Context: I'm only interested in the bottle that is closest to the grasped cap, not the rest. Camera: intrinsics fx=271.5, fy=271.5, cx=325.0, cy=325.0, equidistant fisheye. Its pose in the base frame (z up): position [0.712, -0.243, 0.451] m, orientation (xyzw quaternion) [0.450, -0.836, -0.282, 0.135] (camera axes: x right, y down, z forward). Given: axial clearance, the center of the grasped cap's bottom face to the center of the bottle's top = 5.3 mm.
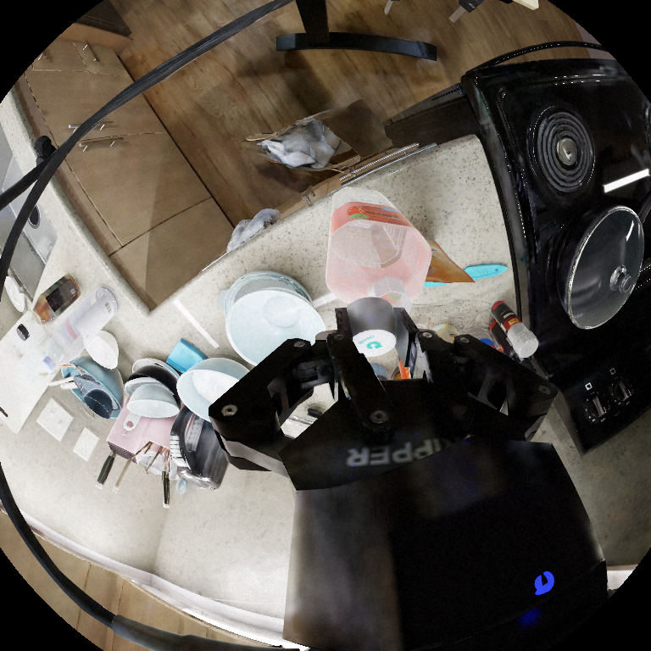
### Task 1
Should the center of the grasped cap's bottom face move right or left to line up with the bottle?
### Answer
Right

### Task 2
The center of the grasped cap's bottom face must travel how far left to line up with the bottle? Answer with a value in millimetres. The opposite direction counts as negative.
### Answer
-16.1

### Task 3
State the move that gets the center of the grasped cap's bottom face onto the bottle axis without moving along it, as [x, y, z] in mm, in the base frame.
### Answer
[-7.7, -14.6, 0.0]

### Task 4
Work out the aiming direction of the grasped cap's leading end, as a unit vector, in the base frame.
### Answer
[0.25, -0.12, -0.96]

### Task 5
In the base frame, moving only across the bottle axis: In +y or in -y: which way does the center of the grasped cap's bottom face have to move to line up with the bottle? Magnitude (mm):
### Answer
14.6 mm -y

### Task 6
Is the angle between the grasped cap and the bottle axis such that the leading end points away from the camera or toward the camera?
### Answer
Toward

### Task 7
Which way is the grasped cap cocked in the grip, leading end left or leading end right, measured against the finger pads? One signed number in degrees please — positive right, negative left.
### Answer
0

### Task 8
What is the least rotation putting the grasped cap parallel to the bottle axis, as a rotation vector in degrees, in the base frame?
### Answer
[7, 14, 0]

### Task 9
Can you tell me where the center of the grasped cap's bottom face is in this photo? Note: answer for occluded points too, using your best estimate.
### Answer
(368, 314)

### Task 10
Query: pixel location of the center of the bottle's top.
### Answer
(392, 307)

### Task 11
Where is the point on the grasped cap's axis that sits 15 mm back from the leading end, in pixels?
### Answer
(371, 333)

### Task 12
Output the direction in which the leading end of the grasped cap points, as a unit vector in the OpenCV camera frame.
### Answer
[-0.01, -0.79, 0.61]

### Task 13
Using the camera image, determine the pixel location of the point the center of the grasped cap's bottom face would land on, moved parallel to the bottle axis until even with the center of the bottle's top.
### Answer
(367, 309)
